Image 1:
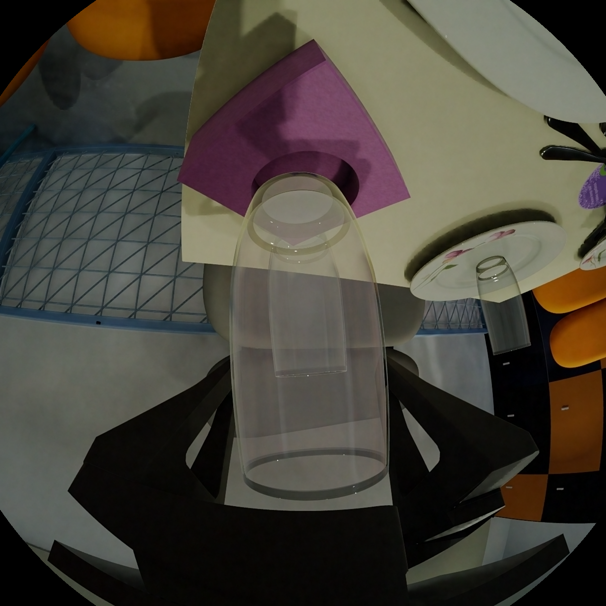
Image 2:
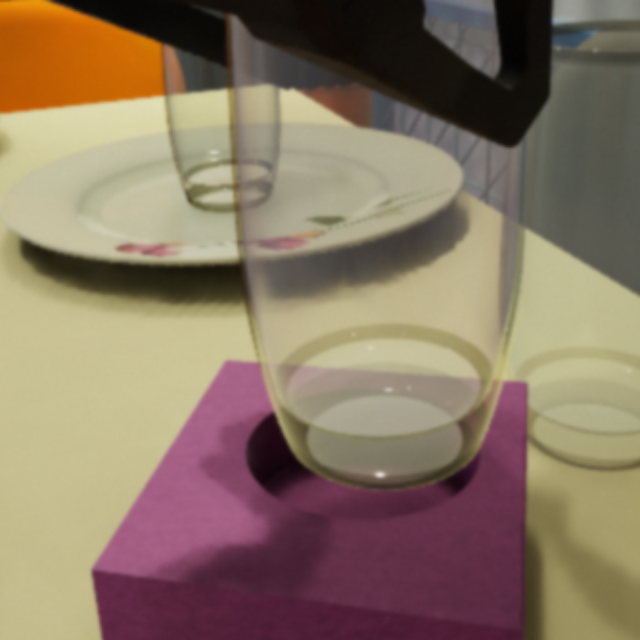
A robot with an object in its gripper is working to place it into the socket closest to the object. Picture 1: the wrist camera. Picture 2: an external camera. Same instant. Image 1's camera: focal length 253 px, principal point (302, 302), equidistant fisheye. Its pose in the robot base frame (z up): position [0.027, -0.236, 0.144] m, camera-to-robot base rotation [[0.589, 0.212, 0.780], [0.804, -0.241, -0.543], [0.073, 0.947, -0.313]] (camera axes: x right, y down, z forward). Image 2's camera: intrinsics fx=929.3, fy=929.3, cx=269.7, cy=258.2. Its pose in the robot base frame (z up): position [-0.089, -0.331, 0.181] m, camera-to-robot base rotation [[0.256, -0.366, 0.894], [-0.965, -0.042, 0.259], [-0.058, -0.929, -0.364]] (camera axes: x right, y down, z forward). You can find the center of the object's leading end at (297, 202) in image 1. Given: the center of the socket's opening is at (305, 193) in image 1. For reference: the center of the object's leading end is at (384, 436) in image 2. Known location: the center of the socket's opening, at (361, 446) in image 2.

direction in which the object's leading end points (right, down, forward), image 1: [-0.06, -0.94, 0.34]
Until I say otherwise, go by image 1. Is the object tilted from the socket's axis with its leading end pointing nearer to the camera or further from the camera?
further
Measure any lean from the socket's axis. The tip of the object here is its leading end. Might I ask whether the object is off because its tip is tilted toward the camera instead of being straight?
No
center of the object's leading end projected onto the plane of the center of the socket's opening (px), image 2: (384, 448)
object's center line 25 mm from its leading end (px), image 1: (300, 237)
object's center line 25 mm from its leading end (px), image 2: (381, 351)
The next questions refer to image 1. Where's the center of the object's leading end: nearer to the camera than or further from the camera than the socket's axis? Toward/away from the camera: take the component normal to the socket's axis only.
further
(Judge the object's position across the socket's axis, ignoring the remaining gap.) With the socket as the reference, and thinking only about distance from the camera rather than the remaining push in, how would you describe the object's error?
Further from the camera than the target
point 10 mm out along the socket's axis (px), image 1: (307, 206)
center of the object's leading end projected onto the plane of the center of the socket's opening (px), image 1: (297, 197)
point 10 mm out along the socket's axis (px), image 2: (360, 413)
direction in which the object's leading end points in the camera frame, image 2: [0.07, 0.92, 0.39]
